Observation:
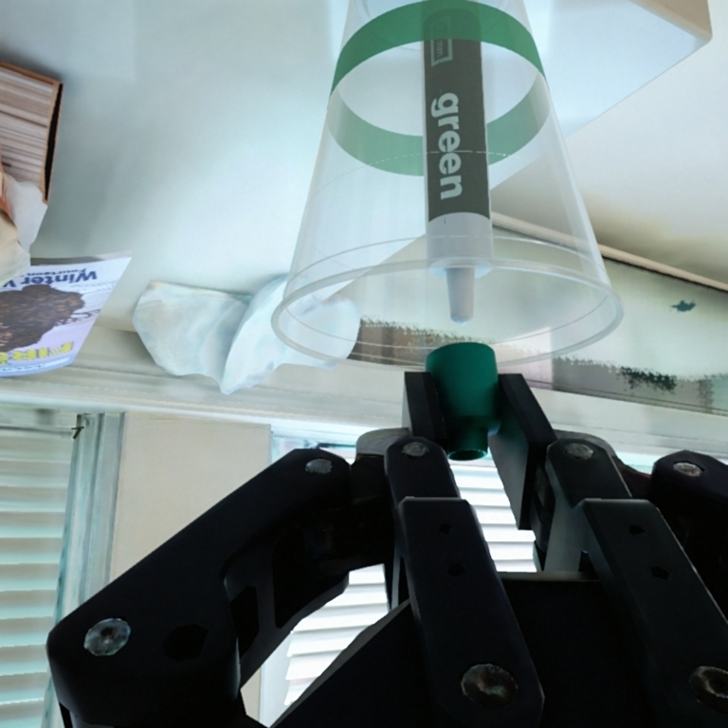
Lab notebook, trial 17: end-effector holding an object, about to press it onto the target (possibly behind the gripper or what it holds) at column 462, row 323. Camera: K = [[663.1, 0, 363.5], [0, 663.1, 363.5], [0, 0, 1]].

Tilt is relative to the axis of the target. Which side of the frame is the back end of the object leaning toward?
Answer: Right
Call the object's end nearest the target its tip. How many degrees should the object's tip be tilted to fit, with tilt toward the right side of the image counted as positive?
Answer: 2°
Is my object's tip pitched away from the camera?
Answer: Yes.
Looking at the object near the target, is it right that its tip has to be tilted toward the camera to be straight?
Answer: Yes
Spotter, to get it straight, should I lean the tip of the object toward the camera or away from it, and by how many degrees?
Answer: Toward the camera, 12°
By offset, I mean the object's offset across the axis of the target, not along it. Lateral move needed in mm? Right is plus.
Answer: 1.0 mm
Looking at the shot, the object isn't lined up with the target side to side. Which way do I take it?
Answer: Right
